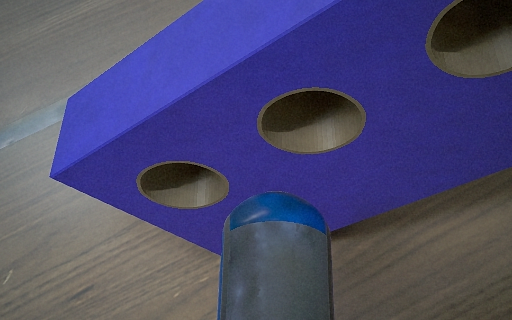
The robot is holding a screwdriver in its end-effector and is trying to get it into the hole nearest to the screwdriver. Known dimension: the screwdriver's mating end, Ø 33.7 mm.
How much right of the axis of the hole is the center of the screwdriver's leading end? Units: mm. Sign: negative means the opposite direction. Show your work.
Leading end at [275, 200], hole at [311, 123]
Gap along the axis ≈ 31.1 mm
Pushed straight in, it lands at [274, 123]
Its miss has a component of 36.4 px left
Scale that way ≈ 2.86 px/mm
Offset = 36.4 / 2.86 = 12.7 mm
Answer: -12.7

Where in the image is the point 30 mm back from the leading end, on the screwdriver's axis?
[275, 289]

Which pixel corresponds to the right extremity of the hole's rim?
[362, 121]

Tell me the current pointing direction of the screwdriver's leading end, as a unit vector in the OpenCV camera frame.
[0.02, -0.83, 0.55]
